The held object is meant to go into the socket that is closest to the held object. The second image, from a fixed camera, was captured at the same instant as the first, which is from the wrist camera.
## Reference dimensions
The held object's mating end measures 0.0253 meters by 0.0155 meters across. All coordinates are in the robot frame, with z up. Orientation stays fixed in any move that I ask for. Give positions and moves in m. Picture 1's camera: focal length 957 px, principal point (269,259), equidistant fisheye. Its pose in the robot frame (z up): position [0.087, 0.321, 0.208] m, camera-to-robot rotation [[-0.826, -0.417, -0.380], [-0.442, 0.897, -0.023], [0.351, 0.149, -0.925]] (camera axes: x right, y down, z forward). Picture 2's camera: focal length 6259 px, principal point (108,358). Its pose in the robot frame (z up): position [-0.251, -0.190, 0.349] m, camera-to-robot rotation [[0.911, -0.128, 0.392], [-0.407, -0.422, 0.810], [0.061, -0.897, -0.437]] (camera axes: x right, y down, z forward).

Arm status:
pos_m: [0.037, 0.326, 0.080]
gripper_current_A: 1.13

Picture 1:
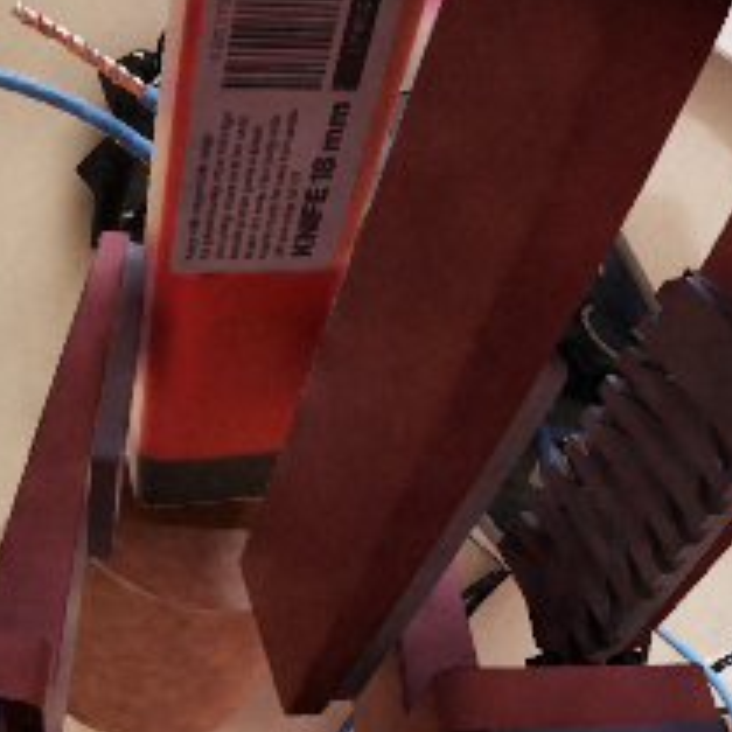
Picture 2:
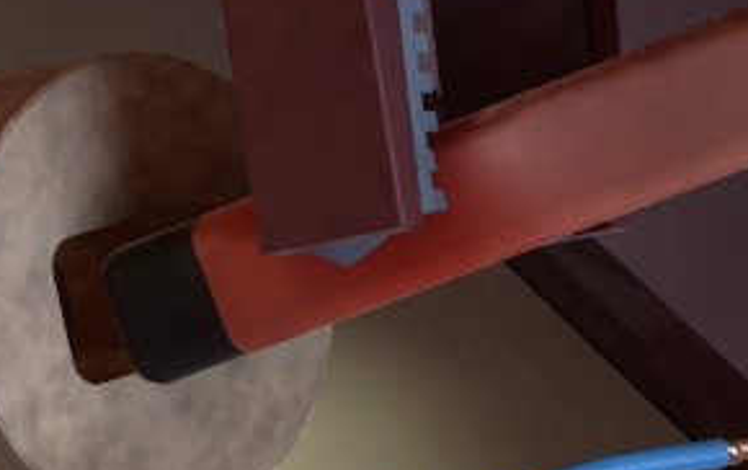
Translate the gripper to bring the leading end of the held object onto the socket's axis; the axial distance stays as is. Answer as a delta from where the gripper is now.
[0.000, 0.001, 0.002]
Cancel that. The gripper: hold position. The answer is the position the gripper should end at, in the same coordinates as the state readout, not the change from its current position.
[0.037, 0.326, 0.080]
